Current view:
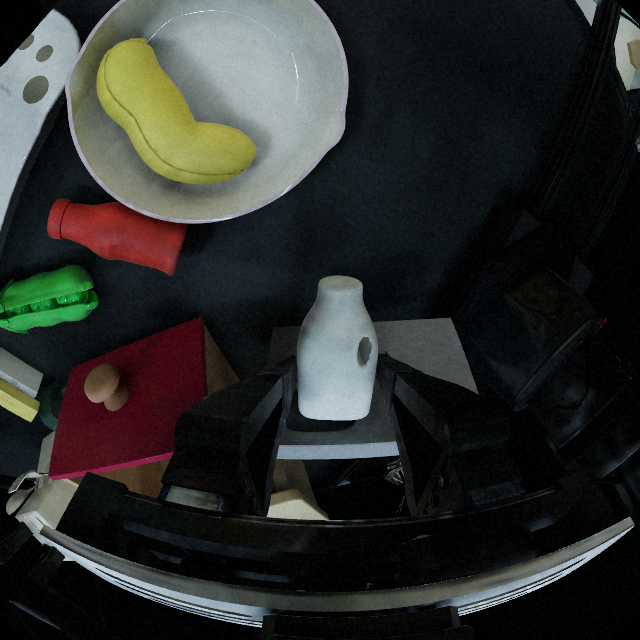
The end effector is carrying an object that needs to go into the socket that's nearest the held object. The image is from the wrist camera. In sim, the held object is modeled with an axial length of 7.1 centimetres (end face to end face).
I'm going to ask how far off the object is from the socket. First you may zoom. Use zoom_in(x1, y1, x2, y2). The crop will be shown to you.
zoom_in(190, 240, 450, 500)
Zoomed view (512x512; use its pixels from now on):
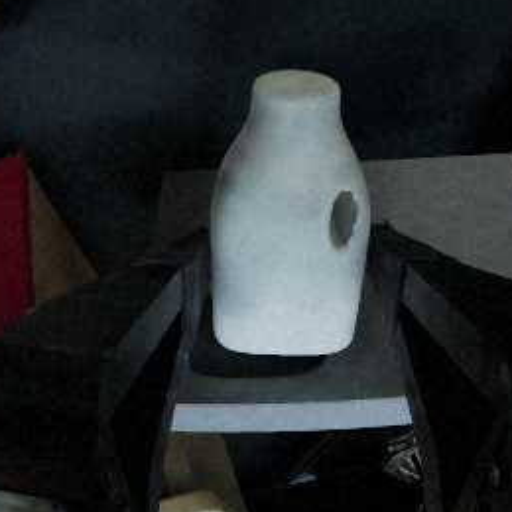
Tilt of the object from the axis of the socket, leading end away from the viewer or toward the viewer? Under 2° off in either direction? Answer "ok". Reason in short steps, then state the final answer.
If it were straight, the object would be seen about 30° from end-on
It's seen about 47° from end-on
Its back end leans 47 - 30 = 17° away from the viewer, so its leading end points toward the viewer
Final answer: toward
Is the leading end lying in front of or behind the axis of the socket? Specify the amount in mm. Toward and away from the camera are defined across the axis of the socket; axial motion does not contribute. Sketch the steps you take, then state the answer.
Leading end at [283, 319], socket at [254, 325]
Gap along the axis ≈ 4.8 mm
Pushed straight in, it lands at [284, 327]
Its miss has a component of 6.7 px toward the viewer
Scale that way ≈ 2.91 px/mm
Offset = 6.7 / 2.91 = 2.3 mm
Final answer: in front, 2.3 mm
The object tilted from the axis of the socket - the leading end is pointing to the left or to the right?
left
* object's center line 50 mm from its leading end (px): [292, 165]
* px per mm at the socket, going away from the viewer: 2.9
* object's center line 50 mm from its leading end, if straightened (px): [271, 205]
